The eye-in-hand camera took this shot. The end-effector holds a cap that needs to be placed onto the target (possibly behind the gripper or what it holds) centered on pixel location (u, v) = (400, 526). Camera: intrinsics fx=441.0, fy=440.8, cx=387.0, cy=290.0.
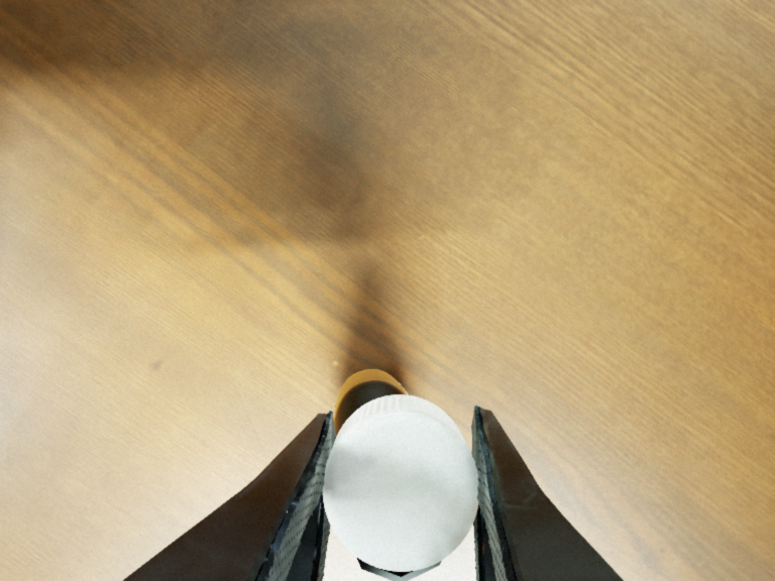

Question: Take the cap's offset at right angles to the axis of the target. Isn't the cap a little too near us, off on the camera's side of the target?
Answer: Yes

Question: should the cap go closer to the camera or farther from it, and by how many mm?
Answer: farther from the camera, 14.5 mm

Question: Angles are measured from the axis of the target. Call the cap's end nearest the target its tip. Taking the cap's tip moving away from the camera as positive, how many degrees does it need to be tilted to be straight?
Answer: -2°

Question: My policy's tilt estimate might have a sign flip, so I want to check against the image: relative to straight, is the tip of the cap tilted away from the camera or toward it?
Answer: The tip is tilted away from the camera.

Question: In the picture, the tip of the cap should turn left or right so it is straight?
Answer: left
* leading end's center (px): (399, 464)
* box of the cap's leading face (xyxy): [331, 394, 468, 535]
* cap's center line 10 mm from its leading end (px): (400, 479)
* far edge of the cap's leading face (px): (418, 533)
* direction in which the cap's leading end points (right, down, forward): [0.01, 0.09, 1.00]
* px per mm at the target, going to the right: 4.4
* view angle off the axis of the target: 25°
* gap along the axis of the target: 3.7 mm
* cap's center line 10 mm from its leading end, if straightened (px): (404, 480)
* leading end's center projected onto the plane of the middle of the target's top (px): (398, 459)
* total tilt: 5°
